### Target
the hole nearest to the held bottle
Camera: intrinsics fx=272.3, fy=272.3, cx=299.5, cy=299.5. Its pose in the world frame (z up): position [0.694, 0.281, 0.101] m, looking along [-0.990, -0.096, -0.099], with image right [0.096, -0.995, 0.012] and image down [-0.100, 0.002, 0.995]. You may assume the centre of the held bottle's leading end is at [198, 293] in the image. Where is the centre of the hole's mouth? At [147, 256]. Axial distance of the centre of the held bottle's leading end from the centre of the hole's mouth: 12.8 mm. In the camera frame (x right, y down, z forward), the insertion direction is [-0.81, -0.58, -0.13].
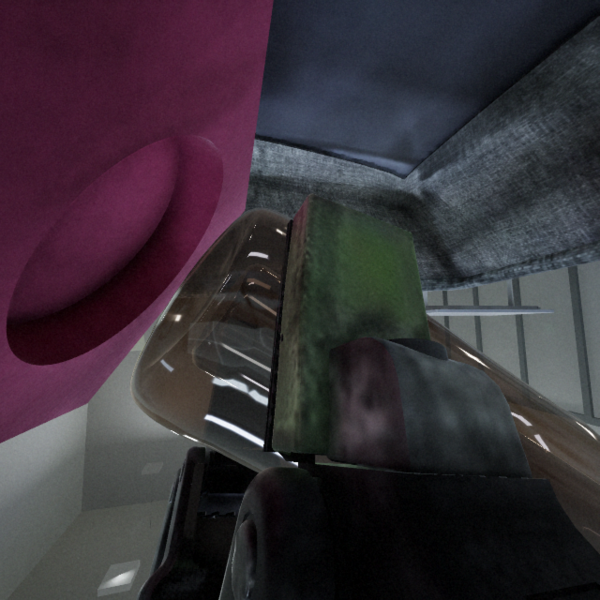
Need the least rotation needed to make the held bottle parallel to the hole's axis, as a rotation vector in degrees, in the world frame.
[-3, 1, 1]

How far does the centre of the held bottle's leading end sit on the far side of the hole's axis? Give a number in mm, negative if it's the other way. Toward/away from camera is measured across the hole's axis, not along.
2.8

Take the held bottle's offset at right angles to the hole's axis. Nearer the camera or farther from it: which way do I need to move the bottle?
Nearer the camera.

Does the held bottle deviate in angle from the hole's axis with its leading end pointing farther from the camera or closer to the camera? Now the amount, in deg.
0.9° closer

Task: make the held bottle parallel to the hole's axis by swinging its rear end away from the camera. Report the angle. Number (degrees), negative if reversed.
-0.9

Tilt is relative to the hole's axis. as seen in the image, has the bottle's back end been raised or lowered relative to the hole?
it's been raised.

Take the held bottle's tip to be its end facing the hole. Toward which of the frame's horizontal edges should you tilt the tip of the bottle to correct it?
Toward the top edge
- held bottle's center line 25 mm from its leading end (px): [288, 348]
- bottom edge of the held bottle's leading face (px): [135, 385]
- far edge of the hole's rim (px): [176, 276]
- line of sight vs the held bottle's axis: 81.1°
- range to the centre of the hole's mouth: 6.8 cm
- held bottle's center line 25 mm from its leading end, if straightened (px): [286, 352]
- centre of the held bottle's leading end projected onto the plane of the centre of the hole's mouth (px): [150, 260]
